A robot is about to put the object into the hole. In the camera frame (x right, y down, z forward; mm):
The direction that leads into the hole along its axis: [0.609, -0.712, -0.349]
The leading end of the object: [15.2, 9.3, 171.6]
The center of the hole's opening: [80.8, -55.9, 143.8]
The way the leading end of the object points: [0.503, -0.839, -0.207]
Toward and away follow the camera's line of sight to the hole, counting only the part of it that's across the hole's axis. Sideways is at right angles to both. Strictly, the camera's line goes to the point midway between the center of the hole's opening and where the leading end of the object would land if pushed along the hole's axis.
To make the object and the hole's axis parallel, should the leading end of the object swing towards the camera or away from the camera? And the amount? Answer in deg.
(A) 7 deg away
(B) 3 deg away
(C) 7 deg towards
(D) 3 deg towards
C

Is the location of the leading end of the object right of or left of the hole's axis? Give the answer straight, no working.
Left

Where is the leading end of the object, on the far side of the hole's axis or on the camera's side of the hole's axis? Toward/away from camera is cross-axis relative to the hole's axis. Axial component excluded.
Camera's side

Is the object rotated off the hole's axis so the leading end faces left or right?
Left
